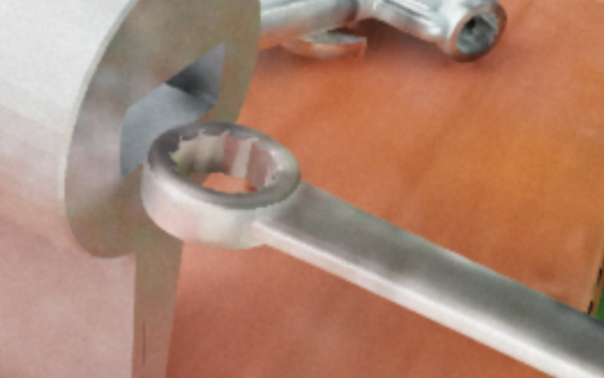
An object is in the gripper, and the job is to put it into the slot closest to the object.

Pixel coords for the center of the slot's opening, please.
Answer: (175, 106)

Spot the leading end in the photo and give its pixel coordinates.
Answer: (156, 151)

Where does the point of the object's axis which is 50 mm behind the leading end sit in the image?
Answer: (517, 320)

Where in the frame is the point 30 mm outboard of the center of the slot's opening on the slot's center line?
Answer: (374, 195)

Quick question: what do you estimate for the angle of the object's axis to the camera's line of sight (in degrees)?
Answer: 65°

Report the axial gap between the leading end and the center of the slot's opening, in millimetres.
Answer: 2 mm

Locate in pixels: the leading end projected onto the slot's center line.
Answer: (188, 112)

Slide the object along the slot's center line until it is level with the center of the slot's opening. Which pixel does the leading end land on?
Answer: (142, 145)

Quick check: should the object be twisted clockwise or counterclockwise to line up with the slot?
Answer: counterclockwise

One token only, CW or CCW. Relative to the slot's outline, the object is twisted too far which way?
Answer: CW

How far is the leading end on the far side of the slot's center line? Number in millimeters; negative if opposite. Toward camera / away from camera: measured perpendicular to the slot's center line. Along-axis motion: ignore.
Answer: -4

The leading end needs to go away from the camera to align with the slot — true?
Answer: yes

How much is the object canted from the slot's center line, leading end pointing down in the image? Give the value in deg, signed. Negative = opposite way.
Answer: 0

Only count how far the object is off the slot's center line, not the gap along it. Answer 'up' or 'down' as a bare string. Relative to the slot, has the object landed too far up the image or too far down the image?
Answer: down

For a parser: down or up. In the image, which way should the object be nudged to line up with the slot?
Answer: up
